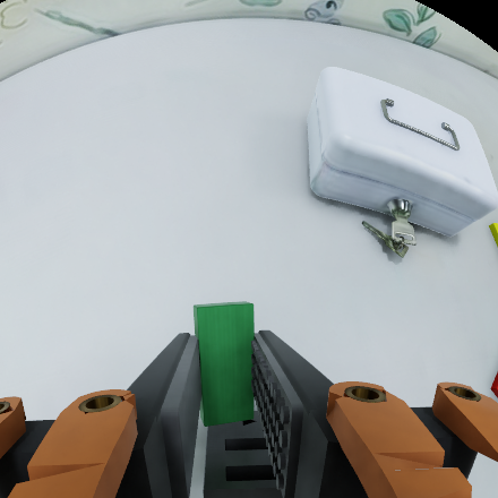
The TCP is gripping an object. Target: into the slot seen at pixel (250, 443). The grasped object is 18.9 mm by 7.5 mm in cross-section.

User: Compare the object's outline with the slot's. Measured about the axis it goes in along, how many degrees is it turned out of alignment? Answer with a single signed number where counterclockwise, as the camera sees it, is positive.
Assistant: +15 degrees
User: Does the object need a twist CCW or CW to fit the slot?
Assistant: It needs a 15° twist CW.
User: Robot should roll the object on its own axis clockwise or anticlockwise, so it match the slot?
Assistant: clockwise
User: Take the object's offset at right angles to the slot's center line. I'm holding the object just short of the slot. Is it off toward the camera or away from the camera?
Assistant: It's off away from the camera.
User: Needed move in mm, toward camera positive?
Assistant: 3.2 mm
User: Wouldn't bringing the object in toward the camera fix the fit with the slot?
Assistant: Yes
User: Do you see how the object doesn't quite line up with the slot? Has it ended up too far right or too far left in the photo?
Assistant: It's ended up too far left.
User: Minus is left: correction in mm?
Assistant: 9.0 mm
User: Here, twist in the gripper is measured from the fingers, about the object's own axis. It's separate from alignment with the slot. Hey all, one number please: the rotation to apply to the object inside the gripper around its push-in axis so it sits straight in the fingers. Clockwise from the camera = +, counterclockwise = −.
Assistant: 14°
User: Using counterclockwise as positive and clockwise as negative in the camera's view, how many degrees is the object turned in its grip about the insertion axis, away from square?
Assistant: +14°
